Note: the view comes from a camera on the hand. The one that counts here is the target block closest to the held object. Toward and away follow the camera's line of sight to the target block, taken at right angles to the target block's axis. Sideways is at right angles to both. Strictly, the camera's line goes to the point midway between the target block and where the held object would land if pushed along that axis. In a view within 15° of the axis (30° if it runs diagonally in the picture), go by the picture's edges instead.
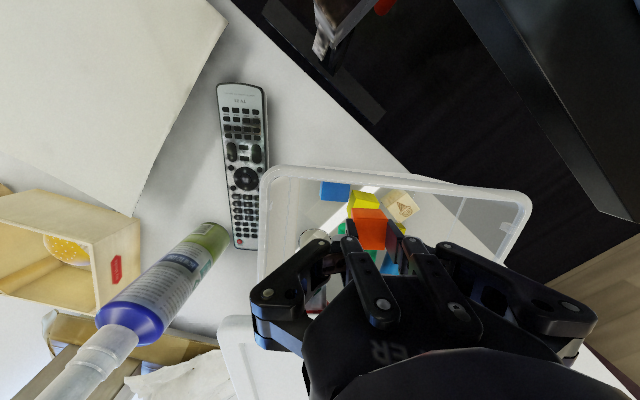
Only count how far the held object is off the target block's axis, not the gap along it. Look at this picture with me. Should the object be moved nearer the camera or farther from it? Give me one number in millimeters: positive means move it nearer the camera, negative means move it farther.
-11.6 mm
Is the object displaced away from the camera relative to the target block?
No
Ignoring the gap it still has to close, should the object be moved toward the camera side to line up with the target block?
No
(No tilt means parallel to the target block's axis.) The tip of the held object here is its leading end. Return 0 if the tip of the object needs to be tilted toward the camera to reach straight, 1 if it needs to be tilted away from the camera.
0
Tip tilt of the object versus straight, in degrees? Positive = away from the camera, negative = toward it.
+7°
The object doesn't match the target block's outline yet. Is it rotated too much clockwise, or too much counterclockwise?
It's rotated too much counterclockwise.
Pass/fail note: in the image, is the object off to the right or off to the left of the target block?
Off to the left
